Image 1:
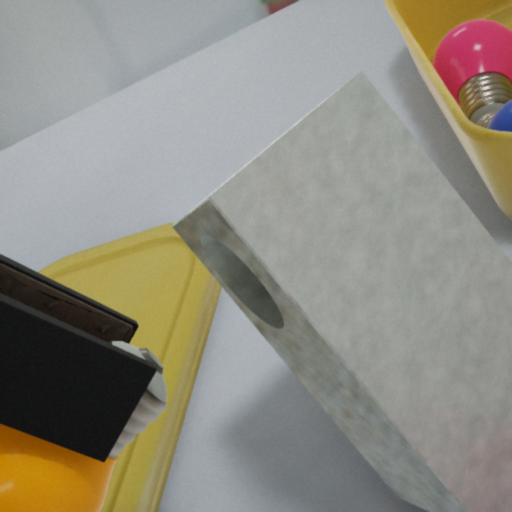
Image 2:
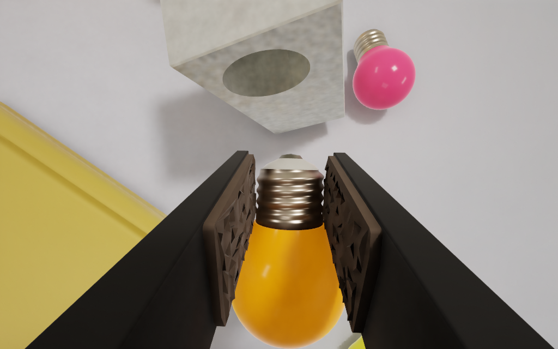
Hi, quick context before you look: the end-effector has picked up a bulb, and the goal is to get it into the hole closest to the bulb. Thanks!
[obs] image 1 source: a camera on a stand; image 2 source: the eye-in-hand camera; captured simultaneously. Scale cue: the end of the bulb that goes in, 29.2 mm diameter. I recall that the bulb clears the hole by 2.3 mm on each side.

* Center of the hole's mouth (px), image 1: [241, 282]
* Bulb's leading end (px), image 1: [156, 356]
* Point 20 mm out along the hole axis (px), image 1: [187, 329]
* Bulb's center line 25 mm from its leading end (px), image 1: [84, 421]
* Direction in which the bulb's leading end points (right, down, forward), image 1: [0.74, -0.67, 0.05]
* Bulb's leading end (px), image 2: [290, 153]
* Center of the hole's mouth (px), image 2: [266, 77]
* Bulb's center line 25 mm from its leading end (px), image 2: [289, 221]
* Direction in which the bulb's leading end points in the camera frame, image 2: [0.02, -1.00, -0.02]
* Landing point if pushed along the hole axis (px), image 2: [276, 73]
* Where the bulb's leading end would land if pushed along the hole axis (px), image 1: [243, 279]

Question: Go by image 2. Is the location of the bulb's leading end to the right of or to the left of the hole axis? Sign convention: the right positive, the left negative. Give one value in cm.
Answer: 0.38

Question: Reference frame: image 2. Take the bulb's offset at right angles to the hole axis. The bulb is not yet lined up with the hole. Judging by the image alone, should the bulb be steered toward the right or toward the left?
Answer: Toward the left

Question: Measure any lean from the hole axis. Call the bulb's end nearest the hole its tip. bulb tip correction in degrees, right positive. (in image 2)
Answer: -12

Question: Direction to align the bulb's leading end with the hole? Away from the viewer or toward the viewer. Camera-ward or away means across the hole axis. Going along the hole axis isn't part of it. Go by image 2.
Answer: Away

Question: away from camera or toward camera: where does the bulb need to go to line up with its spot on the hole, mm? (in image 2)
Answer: away from camera, 1.6 mm

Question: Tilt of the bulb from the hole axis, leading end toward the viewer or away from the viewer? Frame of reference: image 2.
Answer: Toward

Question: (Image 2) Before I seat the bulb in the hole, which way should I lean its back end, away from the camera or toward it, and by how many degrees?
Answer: Toward the camera, by 5 degrees.

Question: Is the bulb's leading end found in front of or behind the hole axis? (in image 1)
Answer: In front
